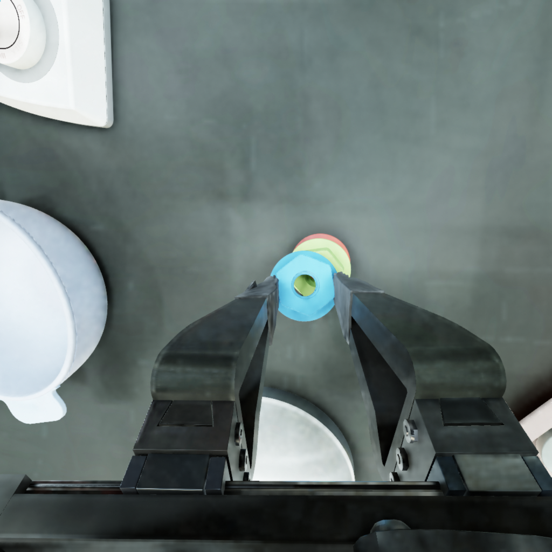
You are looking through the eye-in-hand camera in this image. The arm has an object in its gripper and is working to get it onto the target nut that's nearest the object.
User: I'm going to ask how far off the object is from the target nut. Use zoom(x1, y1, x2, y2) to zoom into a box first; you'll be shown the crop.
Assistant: zoom(250, 220, 390, 360)
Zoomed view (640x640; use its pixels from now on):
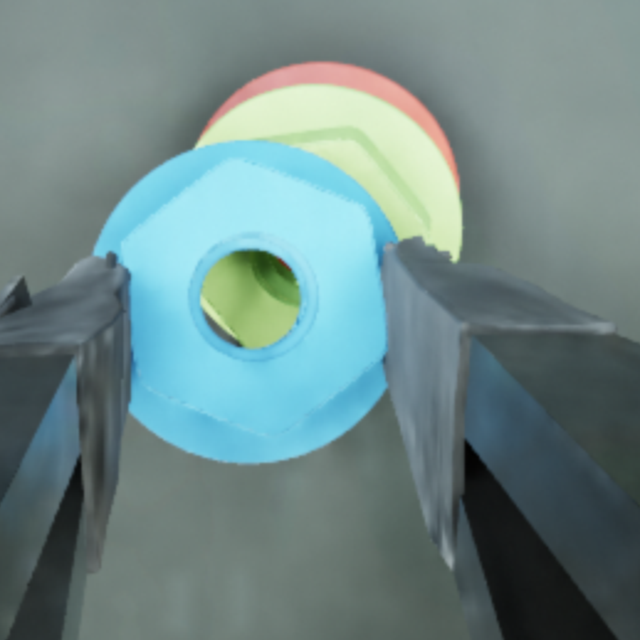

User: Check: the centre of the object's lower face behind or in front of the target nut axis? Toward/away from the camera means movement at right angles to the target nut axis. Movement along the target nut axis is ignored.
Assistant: Behind

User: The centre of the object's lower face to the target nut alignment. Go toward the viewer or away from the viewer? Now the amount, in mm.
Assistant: Toward, 4.2 mm

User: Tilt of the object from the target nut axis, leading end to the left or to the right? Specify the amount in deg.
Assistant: Left, 3°

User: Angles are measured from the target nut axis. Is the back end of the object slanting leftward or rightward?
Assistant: It slants rightward.

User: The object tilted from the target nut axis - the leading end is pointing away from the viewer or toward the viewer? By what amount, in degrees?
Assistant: Away, 22°

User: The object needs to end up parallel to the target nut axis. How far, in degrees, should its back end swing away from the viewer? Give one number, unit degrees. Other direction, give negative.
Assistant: 22

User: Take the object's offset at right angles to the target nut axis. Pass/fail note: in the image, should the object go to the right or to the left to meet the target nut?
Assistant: To the right

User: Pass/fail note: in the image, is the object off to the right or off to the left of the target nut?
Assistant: Off to the left

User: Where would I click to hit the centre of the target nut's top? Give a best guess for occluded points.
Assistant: (305, 255)

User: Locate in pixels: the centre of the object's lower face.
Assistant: (247, 301)

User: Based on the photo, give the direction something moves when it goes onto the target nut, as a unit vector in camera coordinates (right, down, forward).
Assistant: [0.21, -0.27, 0.94]

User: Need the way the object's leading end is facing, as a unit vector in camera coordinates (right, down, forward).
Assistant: [0.04, 0.06, 1.00]

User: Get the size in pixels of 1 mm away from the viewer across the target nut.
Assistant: 8.6

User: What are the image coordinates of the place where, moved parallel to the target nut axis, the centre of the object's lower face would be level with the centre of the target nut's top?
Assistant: (257, 276)
